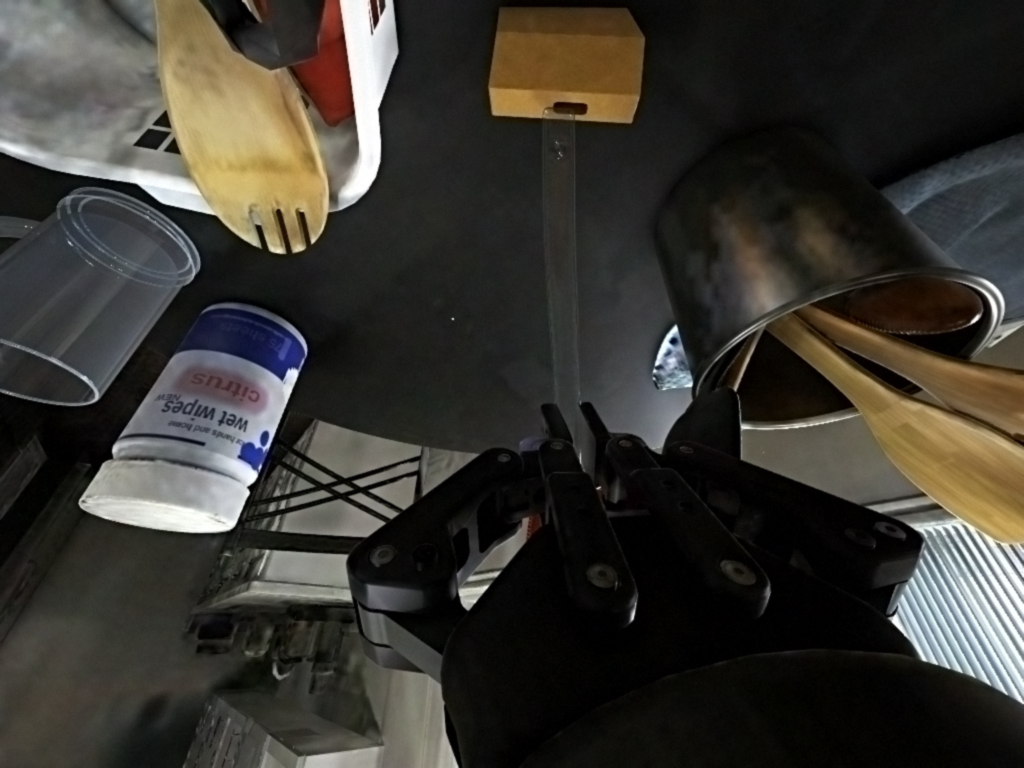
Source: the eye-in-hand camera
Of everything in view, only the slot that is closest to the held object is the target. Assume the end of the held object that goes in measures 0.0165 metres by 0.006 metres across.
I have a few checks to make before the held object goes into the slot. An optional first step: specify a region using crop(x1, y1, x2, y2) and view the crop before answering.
crop(490, 80, 650, 240)
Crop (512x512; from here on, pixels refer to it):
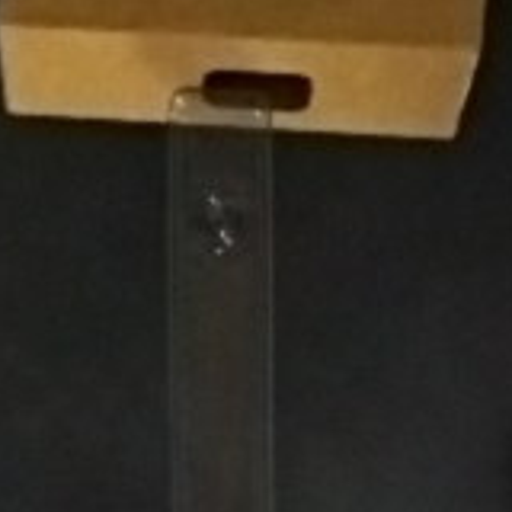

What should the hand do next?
Swing the held object's rear end 7.1° left and 2.6° closer to the camera, pivoting on its leading end. Twist it 7.4° counterclockwise, as seen from its rear end. Move the held object 5.4 mm right. Then slide it straight in.

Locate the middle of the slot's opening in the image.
[256, 91]

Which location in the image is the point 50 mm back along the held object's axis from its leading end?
[226, 406]

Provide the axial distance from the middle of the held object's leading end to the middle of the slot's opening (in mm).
1.5 mm

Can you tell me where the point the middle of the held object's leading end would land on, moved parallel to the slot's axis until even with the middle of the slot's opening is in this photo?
[221, 90]

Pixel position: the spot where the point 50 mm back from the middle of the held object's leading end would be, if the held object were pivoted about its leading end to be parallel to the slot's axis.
[185, 396]
